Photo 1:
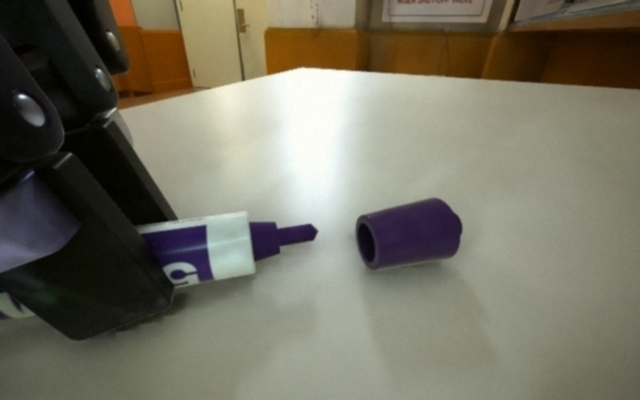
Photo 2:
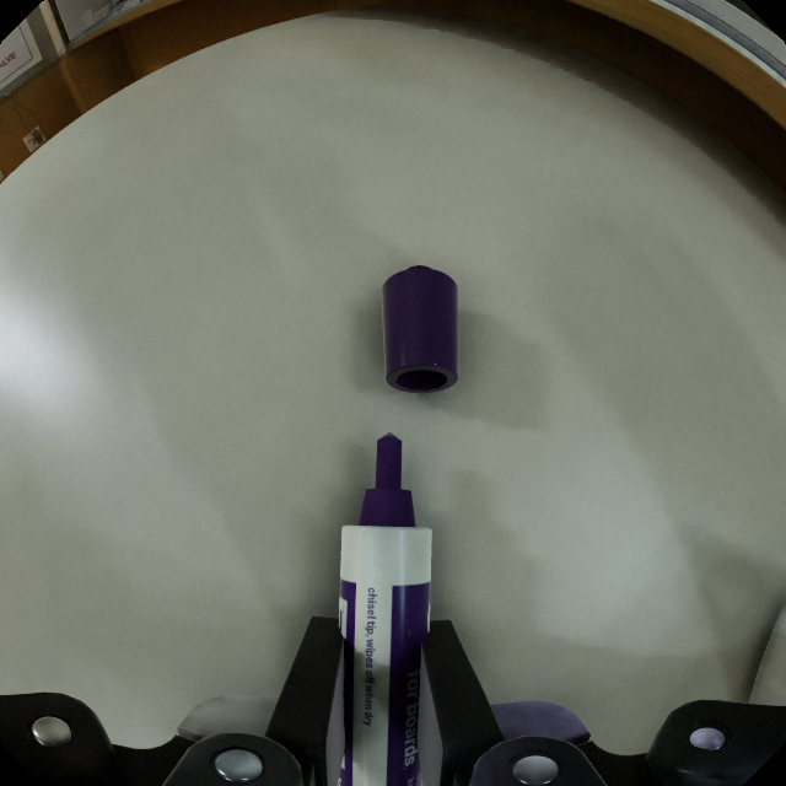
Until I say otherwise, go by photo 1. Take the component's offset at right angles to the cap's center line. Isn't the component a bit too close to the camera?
No

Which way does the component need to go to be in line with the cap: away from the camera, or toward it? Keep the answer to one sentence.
It needs to go toward the camera.

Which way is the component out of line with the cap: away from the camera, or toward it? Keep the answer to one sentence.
It is out of line away from the camera.

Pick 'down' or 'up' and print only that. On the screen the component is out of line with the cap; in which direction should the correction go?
down

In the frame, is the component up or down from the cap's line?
It's up from the line in the frame.
